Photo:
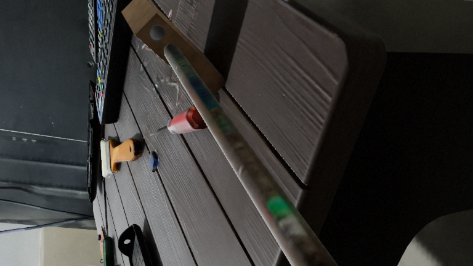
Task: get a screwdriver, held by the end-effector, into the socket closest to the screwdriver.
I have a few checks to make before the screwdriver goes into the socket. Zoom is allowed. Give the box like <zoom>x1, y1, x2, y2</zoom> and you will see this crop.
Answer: <zoom>90, 0, 210, 120</zoom>
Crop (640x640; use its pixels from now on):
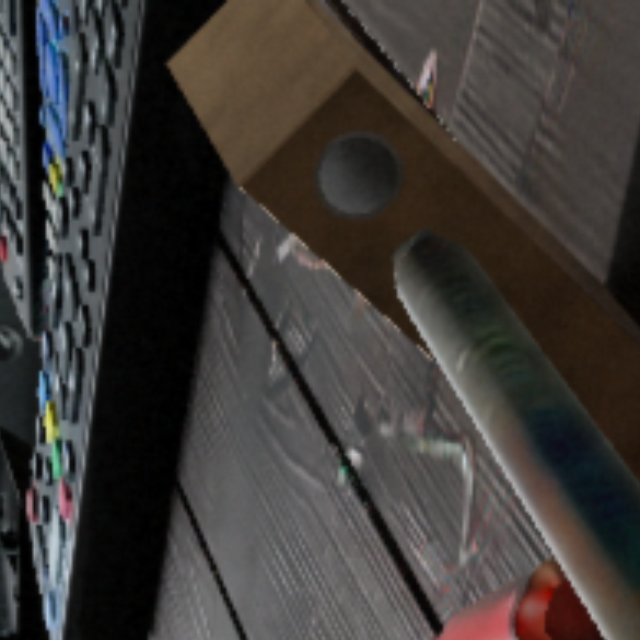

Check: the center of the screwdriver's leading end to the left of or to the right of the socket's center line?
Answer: left

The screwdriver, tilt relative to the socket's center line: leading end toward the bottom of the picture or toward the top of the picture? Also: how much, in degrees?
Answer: 7 degrees down

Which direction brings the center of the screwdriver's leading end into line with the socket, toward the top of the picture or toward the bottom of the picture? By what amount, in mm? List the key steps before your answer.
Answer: Leading end at [412, 241], socket at [359, 176]
Gap along the axis ≈ 35.0 mm
Pushed straight in, it lands at [301, 84]
Its miss has a component of 98.6 px toward the top of the picture
Scale that way ≈ 11.7 px/mm
Offset = 98.6 / 11.7 = 8.4 mm
Final answer: 8.4 mm down

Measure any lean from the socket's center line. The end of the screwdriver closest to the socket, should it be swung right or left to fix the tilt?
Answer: It should be swung left.

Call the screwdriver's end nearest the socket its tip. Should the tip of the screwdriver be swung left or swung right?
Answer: It should be swung left.

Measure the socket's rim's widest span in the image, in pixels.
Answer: 80

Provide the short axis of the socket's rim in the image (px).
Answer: 75

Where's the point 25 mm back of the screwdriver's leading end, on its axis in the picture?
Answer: [481, 345]

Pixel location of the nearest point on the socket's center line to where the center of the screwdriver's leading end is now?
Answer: [474, 341]

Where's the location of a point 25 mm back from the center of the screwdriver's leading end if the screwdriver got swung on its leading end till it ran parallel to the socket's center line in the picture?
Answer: [515, 387]
